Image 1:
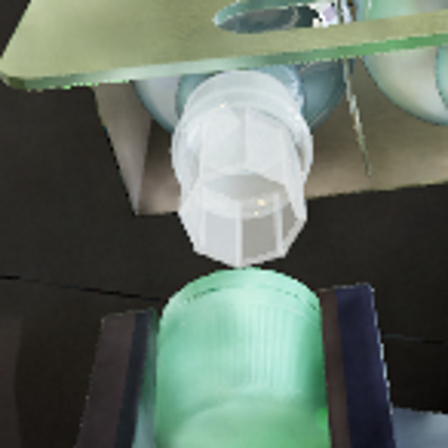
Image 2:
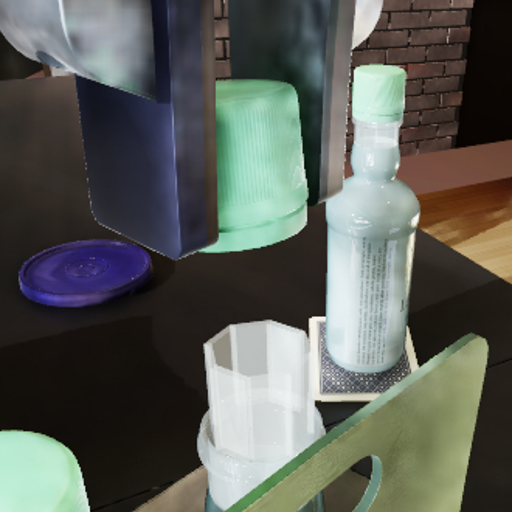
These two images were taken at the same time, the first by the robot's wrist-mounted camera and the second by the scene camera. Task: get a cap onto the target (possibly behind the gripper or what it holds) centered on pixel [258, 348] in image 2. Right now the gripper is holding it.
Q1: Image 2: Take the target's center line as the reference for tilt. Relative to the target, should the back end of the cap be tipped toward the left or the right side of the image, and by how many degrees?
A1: Toward the right side, 4 degrees
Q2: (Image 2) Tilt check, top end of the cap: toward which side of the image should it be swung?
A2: Right
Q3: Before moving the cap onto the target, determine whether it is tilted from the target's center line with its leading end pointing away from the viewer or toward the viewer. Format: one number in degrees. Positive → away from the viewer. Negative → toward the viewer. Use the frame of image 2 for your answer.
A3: -4
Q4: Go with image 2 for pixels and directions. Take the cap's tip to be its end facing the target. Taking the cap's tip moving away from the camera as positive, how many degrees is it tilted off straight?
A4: -4°
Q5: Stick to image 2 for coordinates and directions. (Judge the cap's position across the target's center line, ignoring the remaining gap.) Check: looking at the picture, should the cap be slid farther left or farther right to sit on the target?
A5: Farther right
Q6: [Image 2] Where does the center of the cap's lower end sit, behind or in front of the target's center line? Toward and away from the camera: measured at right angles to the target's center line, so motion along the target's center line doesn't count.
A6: behind
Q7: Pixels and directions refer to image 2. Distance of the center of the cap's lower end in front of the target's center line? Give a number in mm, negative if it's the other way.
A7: -4.6
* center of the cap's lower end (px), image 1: (244, 330)
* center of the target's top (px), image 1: (243, 216)
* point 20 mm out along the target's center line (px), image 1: (244, 290)
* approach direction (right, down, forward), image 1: [-0.01, -0.56, 0.83]
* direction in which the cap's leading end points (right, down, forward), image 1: [-0.03, -0.64, 0.77]
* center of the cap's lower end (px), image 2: (235, 226)
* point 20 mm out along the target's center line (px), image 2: (255, 249)
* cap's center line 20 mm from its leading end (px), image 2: (219, 107)
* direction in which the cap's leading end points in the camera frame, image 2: [0.06, 0.89, 0.44]
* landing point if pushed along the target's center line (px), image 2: (241, 336)
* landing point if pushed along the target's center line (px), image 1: (242, 244)
